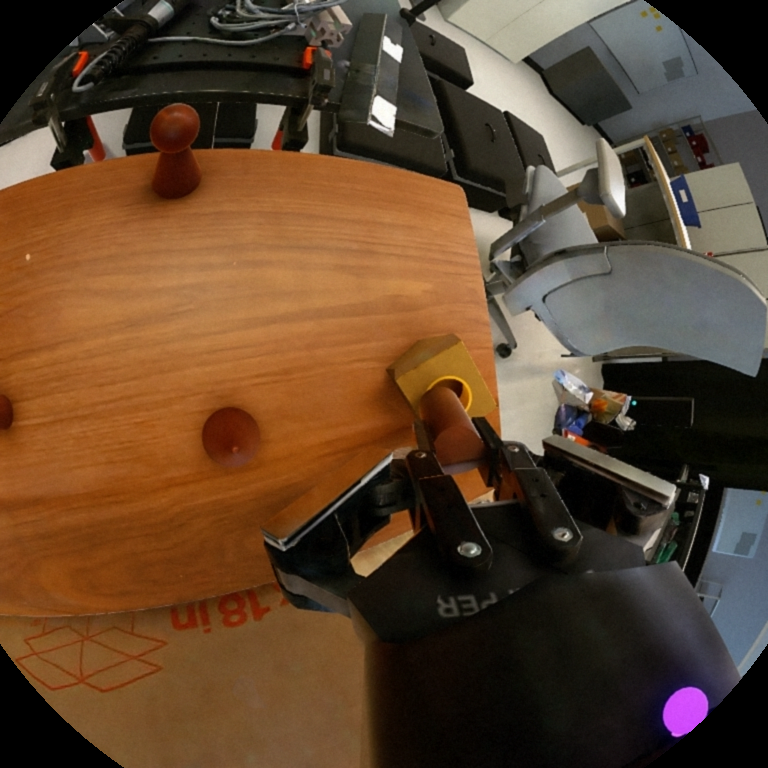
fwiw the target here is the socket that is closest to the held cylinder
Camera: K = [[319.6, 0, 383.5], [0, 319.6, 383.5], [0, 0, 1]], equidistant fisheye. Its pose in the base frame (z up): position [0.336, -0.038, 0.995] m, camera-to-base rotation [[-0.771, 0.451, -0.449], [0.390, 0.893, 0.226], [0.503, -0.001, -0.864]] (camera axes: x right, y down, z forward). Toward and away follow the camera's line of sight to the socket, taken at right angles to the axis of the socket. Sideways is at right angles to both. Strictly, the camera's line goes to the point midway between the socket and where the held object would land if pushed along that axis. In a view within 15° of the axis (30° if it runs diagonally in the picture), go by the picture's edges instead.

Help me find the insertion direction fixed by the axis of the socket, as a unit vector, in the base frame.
[-0.59, -0.04, -0.81]
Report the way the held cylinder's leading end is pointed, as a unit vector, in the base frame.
[-0.58, -0.02, -0.81]
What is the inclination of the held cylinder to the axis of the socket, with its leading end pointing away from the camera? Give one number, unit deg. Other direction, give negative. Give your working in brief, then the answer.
Leading end at (439, 406)
50 mm back along its center line: (451, 439)
If it were straight, that would be at (451, 441)
The difference has a component of 1.8 px closer to the camera
At about 1.68 px/mm, that's 1.8 / 1.68 = 1.1 mm
Its back end leans asin(1.1 / 50) = 1° that way, so its leading end points farther from the camera
Final answer: 1
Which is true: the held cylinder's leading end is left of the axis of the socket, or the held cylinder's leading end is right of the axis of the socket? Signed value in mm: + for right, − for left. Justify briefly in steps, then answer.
Leading end at (439, 406), socket at (448, 399)
Gap along the axis ≈ 6.7 mm
Pushed straight in, it lands at (437, 402)
Its miss has a component of 11.2 px left
Scale that way ≈ 1.47 px/mm
Offset = 11.2 / 1.47 = 7.6 mm
Final answer: -7.6
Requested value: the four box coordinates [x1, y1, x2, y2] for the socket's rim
[427, 378, 469, 418]
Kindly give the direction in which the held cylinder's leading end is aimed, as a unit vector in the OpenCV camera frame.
[0.04, -0.28, 0.96]
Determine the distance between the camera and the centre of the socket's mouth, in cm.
21.8 cm
